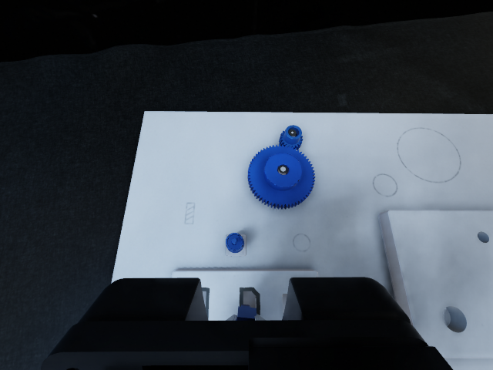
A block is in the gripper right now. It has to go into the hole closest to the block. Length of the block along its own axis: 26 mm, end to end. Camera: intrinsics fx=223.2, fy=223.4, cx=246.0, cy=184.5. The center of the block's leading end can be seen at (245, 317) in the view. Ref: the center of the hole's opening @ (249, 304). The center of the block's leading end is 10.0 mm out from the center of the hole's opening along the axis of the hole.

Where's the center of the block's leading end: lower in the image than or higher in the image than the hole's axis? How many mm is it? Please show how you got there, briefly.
Leading end at (245, 317), hole at (249, 304)
Gap along the axis ≈ 10.0 mm
Pushed straight in, it lands at (245, 314)
Its miss has a component of 9.4 px down in the image
Scale that way ≈ 1.5 px/mm
Offset = 9.4 / 1.5 = 6.3 mm
So: 6.3 mm lower

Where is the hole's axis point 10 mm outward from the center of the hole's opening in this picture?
(250, 307)

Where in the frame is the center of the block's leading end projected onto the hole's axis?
(250, 307)
